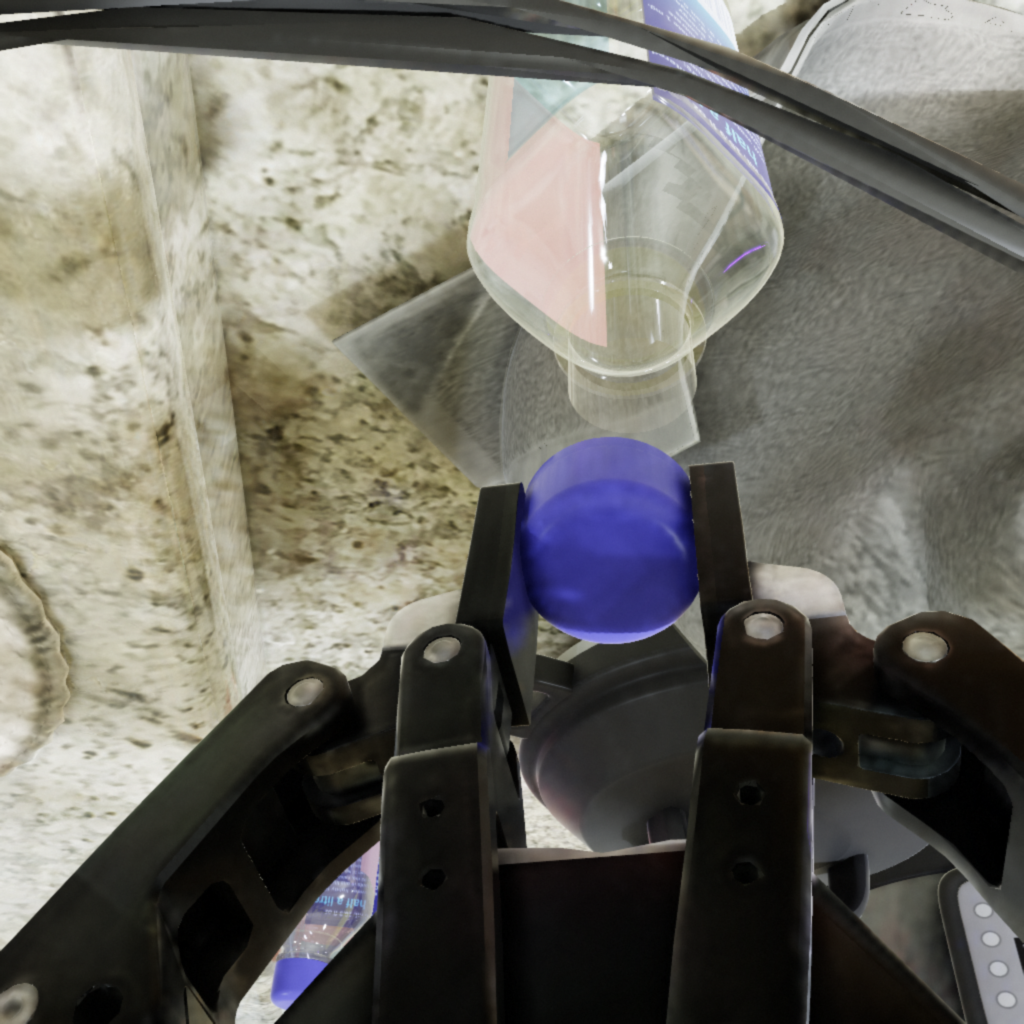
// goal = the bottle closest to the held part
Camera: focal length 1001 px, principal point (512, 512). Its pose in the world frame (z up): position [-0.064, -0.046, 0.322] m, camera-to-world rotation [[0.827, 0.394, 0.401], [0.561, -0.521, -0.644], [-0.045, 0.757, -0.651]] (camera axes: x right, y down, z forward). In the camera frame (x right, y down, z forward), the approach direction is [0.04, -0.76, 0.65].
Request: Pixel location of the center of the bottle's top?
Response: (632, 388)
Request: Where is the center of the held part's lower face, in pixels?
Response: (609, 516)
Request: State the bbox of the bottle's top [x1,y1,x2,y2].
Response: [567, 337, 697, 433]
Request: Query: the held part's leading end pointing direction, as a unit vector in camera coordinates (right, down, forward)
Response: [0.08, -0.47, 0.88]
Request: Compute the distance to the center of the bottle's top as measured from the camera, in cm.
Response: 20.2 cm
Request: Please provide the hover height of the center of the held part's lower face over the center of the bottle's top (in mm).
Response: 33.7
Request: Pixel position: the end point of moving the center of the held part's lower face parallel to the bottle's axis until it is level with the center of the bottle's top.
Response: (606, 388)
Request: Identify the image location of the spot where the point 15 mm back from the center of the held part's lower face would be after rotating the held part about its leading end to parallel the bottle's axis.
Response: (611, 584)
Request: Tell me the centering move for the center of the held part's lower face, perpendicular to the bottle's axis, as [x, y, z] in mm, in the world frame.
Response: [4.0, 3.0, 0.0]
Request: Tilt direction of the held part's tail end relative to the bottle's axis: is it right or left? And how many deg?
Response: 0°
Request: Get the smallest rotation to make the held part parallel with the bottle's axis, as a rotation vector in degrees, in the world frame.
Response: [16, 14, 0]
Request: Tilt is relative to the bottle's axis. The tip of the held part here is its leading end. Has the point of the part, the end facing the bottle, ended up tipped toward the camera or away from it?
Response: Away from it
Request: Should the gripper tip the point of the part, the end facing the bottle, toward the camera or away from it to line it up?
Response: Toward the camera
